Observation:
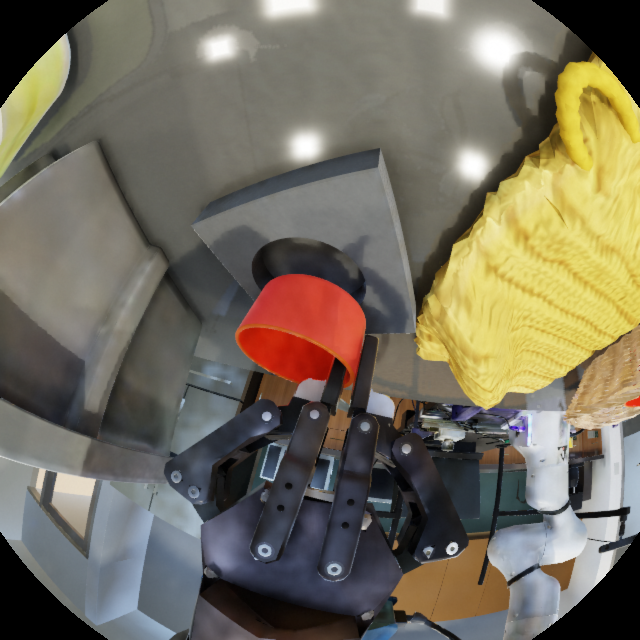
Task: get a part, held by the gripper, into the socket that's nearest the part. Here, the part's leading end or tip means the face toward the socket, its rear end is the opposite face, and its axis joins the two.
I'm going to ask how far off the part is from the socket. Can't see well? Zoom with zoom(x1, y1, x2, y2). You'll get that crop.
zoom(200, 140, 460, 400)
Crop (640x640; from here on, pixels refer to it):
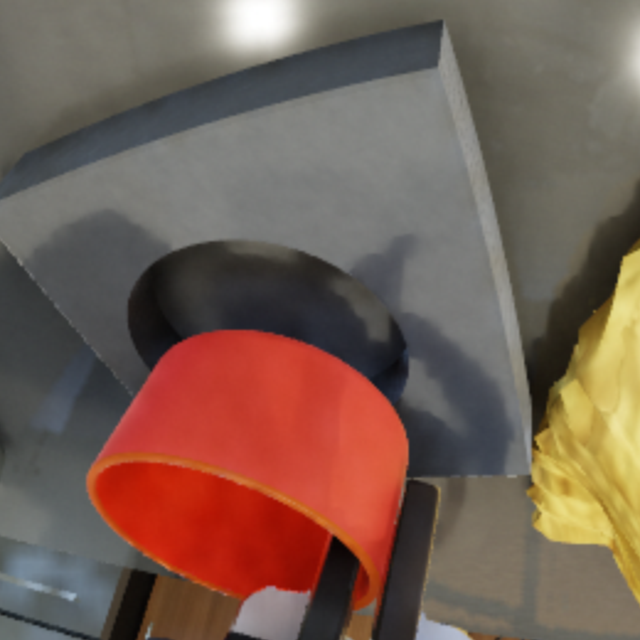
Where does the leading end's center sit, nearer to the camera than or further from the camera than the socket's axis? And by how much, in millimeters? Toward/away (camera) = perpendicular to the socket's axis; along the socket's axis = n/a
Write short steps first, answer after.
Leading end at (280, 420), socket at (262, 353)
Gap along the axis ≈ 10.0 mm
Pushed straight in, it lands at (290, 385)
Its miss has a component of 22.2 px further from the camera
Scale that way ≈ 2.67 px/mm
Offset = 22.2 / 2.67 = 8.3 mm
Answer: 8.3 mm further
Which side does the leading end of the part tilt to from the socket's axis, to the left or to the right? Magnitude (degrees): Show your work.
Leading end at (280, 420)
30 mm back along its center line: (231, 536)
If it were straight, that would be at (246, 541)
The difference has a component of 15.3 px to the left
At about 5.0 px/mm, that's 15.3 / 5.0 = 3.1 mm
Its rear end leans asin(3.1 / 30) = 6° that way, so its leading end points to the right
Answer: 6° right
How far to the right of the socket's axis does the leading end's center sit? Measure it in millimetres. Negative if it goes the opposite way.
8.0
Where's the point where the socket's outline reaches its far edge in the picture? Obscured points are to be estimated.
(243, 427)
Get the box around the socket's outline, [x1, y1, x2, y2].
[128, 239, 409, 436]
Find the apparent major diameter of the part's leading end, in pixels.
261
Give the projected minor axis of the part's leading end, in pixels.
146
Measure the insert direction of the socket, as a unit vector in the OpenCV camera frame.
[0.21, -0.83, 0.52]
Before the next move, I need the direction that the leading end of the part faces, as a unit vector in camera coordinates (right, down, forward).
[0.31, -0.79, 0.52]
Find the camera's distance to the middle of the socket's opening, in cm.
14.4 cm
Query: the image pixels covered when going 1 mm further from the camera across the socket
2.8
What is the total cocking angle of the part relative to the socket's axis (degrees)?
6
